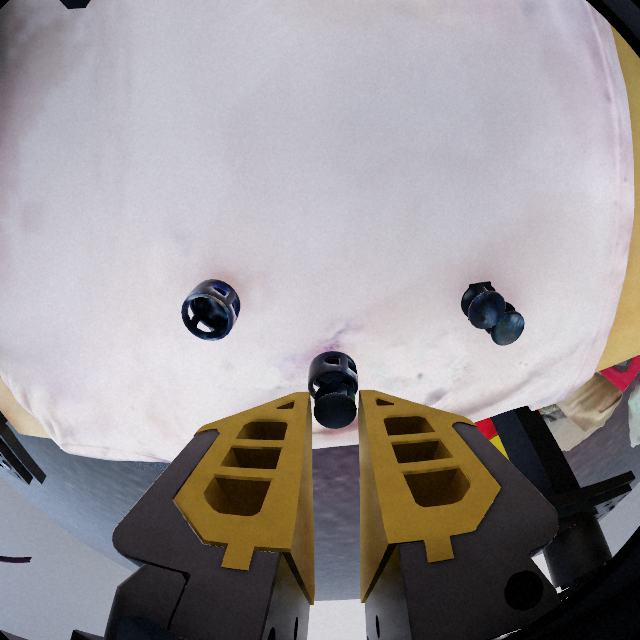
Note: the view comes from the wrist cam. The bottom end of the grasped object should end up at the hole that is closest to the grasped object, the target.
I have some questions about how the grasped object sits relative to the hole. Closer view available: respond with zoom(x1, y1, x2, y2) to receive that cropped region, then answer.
zoom(290, 330, 390, 430)
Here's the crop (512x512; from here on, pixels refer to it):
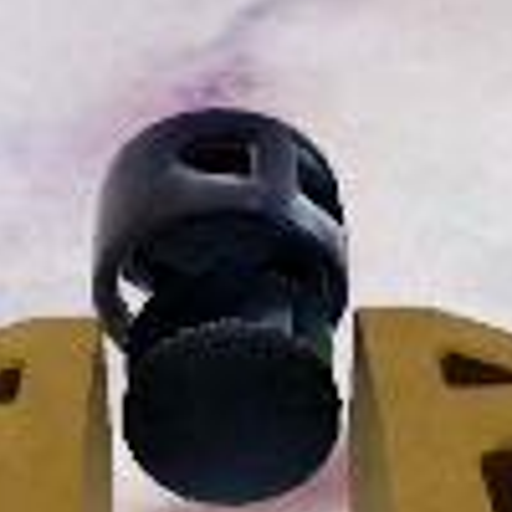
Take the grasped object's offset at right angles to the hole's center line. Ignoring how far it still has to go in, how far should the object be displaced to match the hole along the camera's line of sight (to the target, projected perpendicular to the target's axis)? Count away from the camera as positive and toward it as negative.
-3 mm
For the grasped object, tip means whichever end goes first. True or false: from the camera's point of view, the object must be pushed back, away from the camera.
False
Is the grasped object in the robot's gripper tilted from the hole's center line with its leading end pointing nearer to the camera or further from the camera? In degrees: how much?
further, 11°
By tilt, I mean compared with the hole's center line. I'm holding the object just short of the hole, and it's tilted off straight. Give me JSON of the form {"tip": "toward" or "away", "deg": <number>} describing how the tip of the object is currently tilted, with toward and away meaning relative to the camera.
{"tip": "away", "deg": 11}
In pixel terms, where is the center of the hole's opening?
(221, 303)
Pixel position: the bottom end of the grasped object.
(229, 353)
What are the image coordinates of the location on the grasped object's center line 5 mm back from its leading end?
(230, 400)
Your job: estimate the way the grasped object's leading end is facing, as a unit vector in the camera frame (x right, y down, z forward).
[0.02, -0.34, 0.94]
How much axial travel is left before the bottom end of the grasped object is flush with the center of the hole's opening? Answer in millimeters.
2 mm
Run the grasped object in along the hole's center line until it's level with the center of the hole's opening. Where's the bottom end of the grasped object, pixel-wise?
(228, 332)
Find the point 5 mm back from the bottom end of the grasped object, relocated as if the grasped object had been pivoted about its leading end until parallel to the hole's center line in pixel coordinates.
(230, 412)
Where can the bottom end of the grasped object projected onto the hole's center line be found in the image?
(221, 324)
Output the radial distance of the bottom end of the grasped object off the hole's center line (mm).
3 mm
